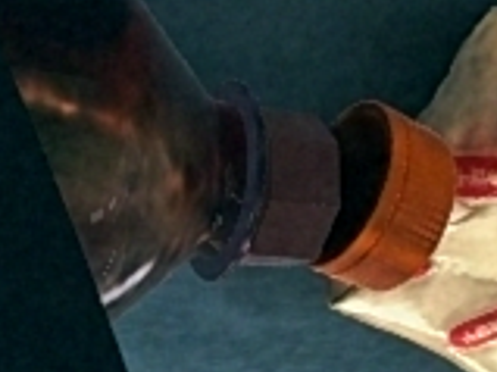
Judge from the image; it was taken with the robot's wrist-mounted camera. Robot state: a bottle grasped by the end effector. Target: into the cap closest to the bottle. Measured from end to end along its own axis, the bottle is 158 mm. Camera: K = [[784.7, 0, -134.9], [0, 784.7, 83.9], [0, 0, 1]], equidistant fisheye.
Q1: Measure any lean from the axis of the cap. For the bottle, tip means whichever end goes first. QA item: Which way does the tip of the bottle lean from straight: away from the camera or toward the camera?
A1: The tip leans 2° away from the camera.
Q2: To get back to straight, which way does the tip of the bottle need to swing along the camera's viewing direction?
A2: Toward the camera
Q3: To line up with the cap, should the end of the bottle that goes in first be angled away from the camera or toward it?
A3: toward
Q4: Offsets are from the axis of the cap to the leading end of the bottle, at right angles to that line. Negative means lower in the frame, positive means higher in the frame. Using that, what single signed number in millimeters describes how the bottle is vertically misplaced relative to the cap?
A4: -4 mm
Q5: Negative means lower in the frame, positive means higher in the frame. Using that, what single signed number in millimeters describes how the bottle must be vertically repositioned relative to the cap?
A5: +4 mm
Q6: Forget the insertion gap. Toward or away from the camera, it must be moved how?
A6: Away from the camera
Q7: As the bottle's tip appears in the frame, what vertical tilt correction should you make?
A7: Tip tilted down
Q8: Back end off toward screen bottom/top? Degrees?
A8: Toward screen bottom, 15°
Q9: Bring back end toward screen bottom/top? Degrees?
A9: Toward screen top, 15°
